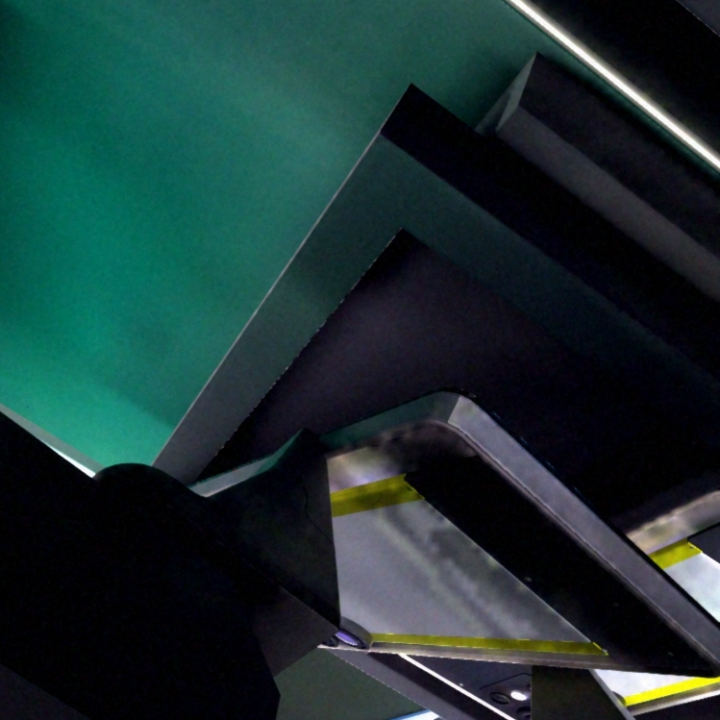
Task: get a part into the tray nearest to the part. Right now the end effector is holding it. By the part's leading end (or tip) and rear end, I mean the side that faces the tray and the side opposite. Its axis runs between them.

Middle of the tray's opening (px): (368, 503)
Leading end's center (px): (350, 552)
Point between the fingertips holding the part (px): (442, 558)
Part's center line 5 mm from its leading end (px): (341, 568)
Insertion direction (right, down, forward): [0.31, -0.65, 0.69]
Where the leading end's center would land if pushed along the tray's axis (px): (377, 476)
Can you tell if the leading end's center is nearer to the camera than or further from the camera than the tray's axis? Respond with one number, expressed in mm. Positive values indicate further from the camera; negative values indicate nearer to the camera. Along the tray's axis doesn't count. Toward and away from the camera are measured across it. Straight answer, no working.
-14.6
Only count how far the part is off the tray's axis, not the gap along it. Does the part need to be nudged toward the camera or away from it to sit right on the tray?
Away from it
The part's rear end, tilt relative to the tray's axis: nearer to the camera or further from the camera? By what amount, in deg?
Further, 10°
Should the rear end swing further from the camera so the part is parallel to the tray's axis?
No
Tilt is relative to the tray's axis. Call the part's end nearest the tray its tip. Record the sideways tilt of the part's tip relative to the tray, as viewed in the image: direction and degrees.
Right, 7°
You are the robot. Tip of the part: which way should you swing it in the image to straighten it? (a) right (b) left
b
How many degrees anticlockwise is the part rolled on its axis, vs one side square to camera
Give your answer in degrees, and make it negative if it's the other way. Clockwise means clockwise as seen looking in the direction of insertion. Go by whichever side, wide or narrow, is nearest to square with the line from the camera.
-26
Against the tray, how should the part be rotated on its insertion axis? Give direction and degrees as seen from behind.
Anticlockwise 10°
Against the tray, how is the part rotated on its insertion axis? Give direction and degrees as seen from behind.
Clockwise 10°
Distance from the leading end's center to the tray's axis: 14.6 mm
